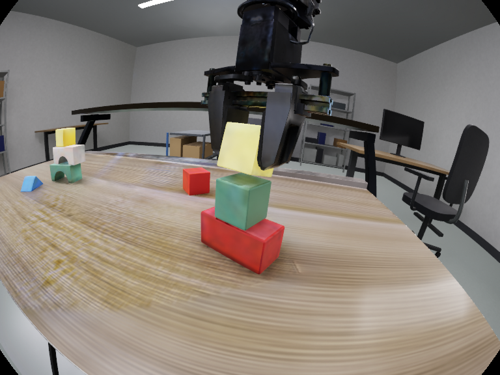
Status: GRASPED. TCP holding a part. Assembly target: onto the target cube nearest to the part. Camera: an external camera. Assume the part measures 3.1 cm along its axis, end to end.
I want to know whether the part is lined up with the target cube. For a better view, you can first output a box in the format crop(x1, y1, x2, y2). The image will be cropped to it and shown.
crop(190, 90, 290, 190)
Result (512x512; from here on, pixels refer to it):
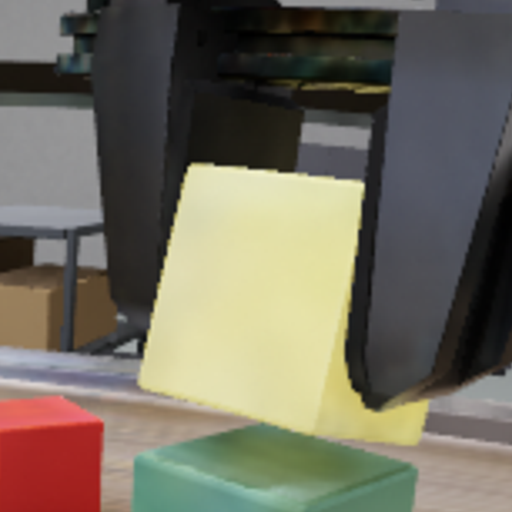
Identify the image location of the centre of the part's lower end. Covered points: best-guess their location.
x=281, y=417
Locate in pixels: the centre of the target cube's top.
x=280, y=457
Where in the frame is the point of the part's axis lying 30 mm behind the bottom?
x=331, y=203
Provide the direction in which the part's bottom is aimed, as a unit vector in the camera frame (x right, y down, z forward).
[-0.22, 0.96, 0.14]
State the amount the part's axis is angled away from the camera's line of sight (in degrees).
86°
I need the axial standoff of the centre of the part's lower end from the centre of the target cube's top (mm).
6 mm
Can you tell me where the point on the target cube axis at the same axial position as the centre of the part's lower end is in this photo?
x=283, y=416
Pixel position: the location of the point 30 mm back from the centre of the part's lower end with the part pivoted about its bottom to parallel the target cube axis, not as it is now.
x=303, y=197
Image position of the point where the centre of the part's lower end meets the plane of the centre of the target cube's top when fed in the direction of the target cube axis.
x=277, y=458
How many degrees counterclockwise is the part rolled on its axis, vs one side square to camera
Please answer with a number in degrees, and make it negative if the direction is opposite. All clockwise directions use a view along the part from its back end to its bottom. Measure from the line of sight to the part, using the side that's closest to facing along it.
-33
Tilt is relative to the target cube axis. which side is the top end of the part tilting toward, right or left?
right
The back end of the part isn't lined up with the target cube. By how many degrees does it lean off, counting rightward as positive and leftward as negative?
+7°
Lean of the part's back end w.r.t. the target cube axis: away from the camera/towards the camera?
Away
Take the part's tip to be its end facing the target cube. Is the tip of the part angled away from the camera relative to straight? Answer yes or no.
no
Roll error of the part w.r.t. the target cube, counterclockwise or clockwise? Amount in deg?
Counterclockwise, 1°
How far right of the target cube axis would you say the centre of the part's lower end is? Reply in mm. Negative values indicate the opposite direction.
0
